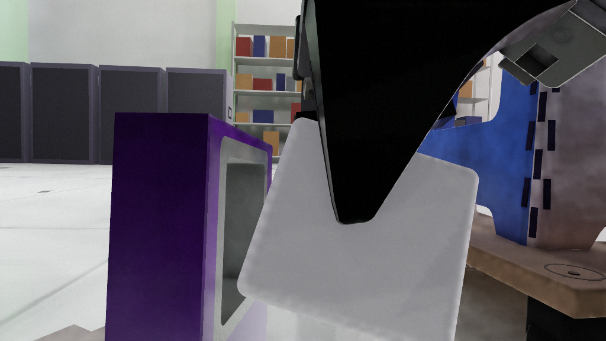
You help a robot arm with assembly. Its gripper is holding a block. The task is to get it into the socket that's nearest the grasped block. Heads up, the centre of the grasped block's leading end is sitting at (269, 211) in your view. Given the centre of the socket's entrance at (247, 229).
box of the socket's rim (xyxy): [220, 156, 265, 329]
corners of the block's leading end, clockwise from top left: (294, 114), (289, 167), (250, 284), (233, 289)
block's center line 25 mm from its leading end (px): (323, 228)
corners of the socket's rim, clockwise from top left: (226, 156), (265, 164), (261, 279), (220, 329)
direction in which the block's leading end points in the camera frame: [-0.95, -0.30, 0.03]
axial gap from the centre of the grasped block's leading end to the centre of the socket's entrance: 15 mm
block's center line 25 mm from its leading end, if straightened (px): (325, 214)
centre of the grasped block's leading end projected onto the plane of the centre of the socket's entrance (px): (235, 210)

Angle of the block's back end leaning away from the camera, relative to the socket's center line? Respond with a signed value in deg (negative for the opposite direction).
7

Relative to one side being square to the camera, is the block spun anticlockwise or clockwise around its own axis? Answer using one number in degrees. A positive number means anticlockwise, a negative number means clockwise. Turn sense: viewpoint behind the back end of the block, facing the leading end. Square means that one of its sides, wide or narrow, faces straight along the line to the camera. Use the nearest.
-9

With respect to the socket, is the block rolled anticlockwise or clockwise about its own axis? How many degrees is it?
clockwise, 17°

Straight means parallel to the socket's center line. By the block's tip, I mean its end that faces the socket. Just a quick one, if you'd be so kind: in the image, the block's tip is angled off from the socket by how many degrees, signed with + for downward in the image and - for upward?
-15°

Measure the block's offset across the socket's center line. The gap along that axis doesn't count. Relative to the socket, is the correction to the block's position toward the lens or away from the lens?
Away from the lens
